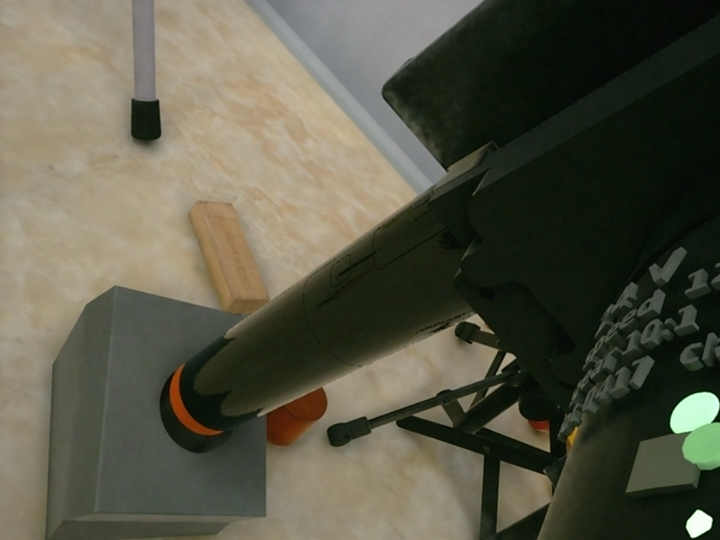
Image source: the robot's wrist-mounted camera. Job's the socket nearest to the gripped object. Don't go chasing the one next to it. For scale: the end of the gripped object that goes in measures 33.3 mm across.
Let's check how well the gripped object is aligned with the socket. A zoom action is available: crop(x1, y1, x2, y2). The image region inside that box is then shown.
crop(70, 140, 470, 540)
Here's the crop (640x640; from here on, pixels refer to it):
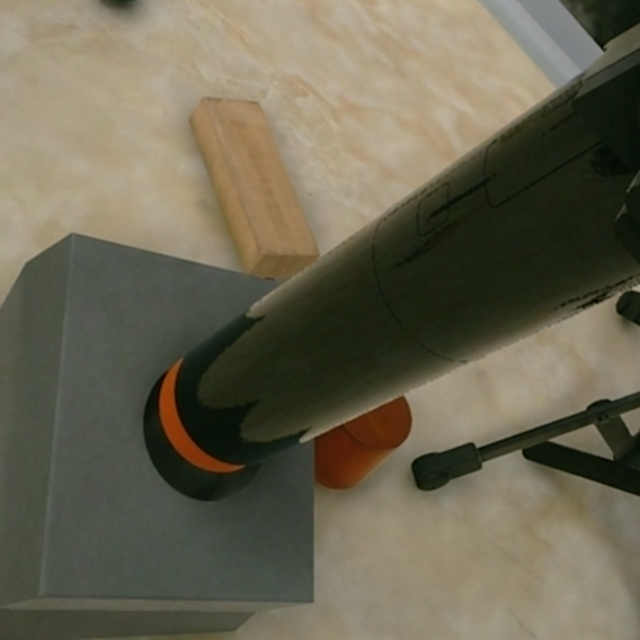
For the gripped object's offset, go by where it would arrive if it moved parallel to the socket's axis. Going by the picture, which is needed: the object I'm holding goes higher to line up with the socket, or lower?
lower
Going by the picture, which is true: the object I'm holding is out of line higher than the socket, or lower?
higher
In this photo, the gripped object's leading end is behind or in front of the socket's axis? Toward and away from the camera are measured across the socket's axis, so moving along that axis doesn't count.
In front
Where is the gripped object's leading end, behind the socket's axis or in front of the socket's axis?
In front
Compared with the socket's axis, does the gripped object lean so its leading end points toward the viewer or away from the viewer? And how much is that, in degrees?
1 degree away
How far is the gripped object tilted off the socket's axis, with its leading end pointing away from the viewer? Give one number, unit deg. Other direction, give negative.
1
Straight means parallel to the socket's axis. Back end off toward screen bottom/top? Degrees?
Toward screen top, 6°
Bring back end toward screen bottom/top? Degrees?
Toward screen bottom, 6°
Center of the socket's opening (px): (207, 428)
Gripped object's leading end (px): (214, 411)
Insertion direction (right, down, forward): [-0.69, 0.32, 0.65]
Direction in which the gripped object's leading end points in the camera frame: [-0.64, 0.41, 0.65]
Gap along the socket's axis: 12 mm
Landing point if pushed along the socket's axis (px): (189, 421)
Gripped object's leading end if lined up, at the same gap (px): (233, 419)
